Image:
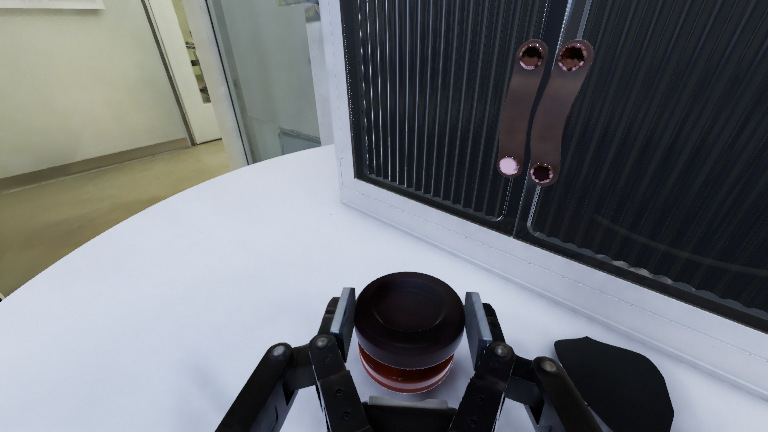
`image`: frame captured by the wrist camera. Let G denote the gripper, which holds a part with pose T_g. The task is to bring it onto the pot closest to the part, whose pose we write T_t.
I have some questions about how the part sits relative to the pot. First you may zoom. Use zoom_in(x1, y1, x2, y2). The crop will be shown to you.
zoom_in(300, 212, 520, 432)
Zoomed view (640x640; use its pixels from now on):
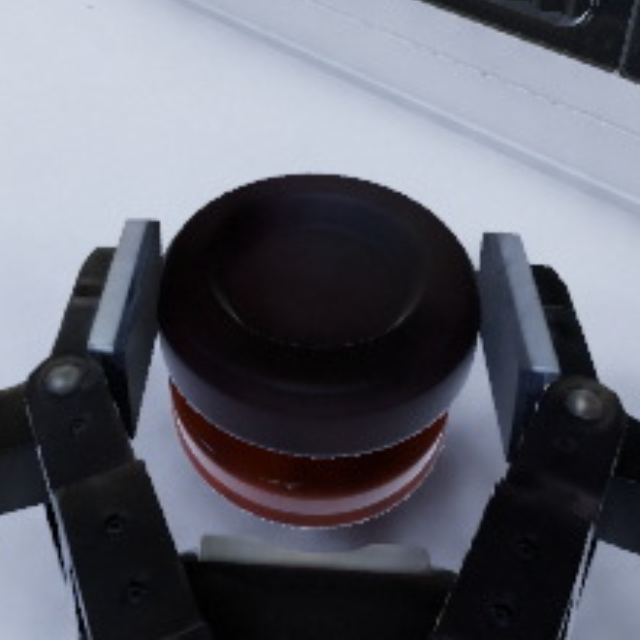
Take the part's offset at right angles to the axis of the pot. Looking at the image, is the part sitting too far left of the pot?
No
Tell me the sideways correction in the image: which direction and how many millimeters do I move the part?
Left, 1.0 mm
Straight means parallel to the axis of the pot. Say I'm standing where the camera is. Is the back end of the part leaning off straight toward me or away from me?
Away
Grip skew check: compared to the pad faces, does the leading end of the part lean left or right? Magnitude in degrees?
0 deg
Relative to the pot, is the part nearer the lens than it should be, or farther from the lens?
Nearer
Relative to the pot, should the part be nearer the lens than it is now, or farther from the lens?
Farther
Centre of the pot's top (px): (309, 353)
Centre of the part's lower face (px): (315, 323)
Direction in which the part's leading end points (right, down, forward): [0.03, 0.89, 0.45]
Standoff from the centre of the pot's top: 18.7 mm
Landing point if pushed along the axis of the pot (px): (313, 380)
